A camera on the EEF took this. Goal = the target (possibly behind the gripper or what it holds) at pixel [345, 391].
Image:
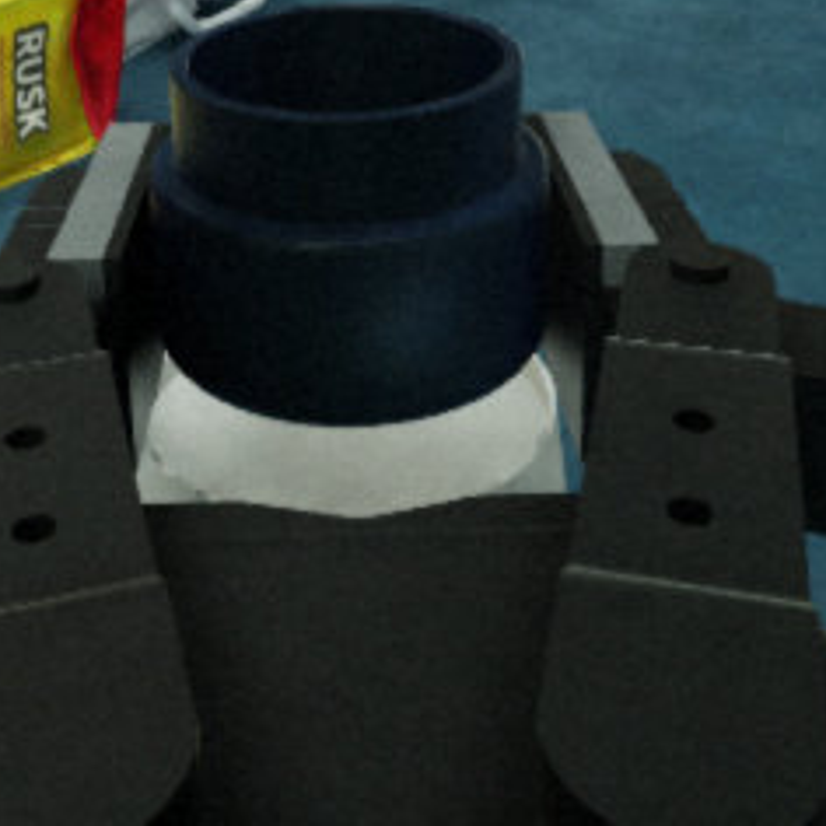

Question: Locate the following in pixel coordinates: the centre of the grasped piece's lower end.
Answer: (352, 323)
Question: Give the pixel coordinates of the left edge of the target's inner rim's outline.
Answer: (142, 397)
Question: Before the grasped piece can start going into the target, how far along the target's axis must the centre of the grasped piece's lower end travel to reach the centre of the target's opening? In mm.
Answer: 21.5 mm
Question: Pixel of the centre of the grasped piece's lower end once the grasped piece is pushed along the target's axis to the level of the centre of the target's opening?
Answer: (357, 494)
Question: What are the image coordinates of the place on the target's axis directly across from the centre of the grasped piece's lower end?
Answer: (340, 237)
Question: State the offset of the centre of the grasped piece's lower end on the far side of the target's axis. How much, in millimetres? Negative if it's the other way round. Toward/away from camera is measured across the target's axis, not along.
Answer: -21.1
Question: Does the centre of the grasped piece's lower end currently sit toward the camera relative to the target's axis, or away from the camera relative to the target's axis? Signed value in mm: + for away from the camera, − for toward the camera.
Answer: -21.1
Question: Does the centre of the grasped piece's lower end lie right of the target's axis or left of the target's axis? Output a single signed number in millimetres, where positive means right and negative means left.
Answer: 1.1
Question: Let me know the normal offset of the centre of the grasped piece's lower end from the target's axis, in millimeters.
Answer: 21.2 mm
